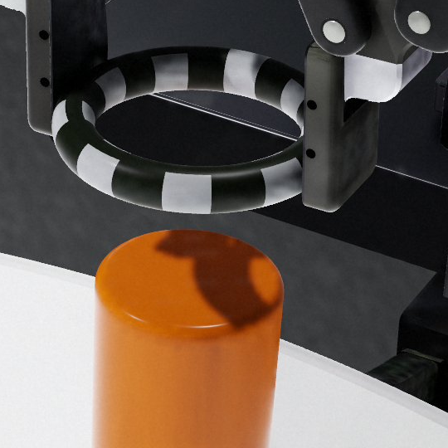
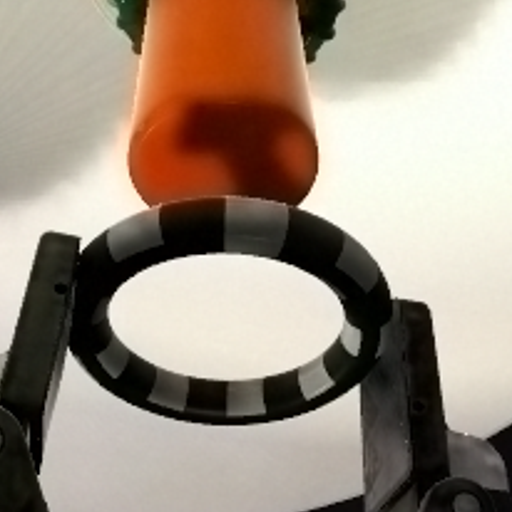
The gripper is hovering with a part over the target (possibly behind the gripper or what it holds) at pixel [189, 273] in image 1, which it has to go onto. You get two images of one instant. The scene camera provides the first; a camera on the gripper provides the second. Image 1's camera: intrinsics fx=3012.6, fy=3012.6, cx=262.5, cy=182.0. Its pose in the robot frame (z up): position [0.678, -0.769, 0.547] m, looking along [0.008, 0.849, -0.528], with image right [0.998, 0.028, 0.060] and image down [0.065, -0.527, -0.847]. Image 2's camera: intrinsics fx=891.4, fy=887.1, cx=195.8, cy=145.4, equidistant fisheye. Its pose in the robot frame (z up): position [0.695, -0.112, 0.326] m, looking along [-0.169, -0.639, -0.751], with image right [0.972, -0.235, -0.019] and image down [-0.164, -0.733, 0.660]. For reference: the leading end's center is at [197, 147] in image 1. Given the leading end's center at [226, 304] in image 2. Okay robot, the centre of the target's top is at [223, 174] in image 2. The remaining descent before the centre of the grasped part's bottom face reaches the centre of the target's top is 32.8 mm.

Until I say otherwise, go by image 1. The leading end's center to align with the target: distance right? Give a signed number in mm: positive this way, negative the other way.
-0.1

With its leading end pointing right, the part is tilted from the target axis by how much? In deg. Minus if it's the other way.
1.0

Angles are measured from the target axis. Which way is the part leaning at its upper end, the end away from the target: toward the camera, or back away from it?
Back away from it

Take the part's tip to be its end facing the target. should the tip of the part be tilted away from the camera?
yes

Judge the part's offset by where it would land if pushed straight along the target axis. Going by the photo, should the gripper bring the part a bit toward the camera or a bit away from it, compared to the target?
A bit away from the camera, 2.0 mm.

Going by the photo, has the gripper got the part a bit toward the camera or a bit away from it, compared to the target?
A bit toward the camera, 2.0 mm.
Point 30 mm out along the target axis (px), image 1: [196, 153]
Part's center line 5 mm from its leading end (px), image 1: [198, 125]
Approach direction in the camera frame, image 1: [-0.06, 0.85, 0.53]
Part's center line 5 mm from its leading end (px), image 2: [225, 325]
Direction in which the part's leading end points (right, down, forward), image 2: [0.04, -0.64, 0.76]
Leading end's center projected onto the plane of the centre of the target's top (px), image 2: [225, 181]
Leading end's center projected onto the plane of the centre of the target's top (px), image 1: [189, 279]

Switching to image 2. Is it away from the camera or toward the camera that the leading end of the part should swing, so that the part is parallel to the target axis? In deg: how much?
Toward, 1.3°

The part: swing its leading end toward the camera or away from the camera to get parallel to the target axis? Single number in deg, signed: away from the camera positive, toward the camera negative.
-1.3
